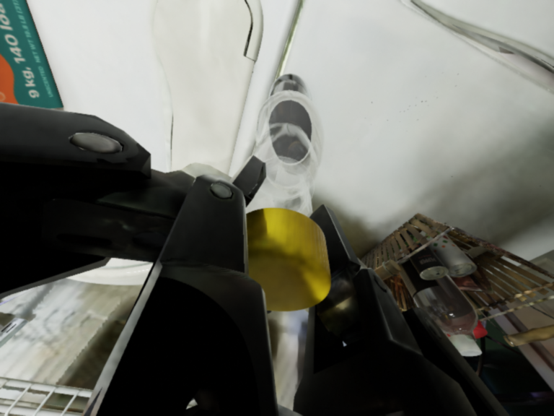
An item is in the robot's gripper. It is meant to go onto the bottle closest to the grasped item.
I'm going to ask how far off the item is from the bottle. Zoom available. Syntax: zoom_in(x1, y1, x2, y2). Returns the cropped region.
zoom_in(140, 150, 340, 350)
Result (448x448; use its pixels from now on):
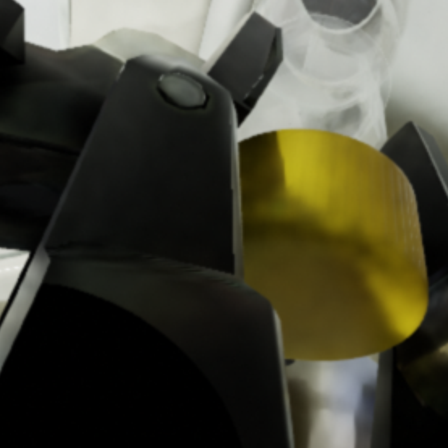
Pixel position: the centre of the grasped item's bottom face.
[307, 210]
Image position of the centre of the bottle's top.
[307, 137]
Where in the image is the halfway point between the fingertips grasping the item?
[322, 107]
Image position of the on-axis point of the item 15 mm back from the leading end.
[297, 296]
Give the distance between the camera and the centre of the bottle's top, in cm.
7.2 cm
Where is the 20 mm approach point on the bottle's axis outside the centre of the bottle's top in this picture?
[295, 221]
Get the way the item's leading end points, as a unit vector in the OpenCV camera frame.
[0.09, -0.61, 0.79]
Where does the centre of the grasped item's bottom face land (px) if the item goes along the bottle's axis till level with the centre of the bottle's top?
[314, 154]
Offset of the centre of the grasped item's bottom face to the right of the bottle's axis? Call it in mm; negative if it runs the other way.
2
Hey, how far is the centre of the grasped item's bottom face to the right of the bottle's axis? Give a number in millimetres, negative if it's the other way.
2
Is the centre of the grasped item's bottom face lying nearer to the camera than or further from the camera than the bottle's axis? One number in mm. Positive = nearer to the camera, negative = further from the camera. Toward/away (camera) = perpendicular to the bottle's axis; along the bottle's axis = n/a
-4
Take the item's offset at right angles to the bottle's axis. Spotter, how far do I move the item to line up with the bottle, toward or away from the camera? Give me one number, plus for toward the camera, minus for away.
+4 mm
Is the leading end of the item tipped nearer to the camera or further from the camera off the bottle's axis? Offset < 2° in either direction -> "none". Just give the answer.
none
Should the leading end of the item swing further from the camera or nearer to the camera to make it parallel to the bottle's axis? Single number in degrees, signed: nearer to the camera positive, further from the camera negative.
0
